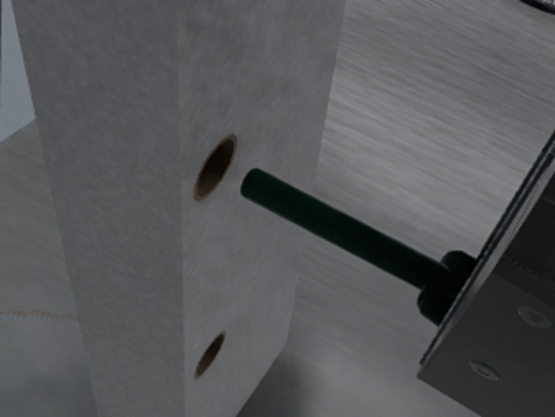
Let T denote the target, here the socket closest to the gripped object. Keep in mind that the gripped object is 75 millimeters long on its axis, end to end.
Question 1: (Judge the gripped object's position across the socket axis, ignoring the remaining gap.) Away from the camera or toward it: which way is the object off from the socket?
toward

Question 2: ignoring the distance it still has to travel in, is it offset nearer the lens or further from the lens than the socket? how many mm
nearer the lens, 3.8 mm

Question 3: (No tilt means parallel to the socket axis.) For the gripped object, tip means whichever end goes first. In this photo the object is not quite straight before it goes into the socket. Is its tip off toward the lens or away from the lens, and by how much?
Toward the lens, 4°

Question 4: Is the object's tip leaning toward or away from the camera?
It's leaning toward the camera.
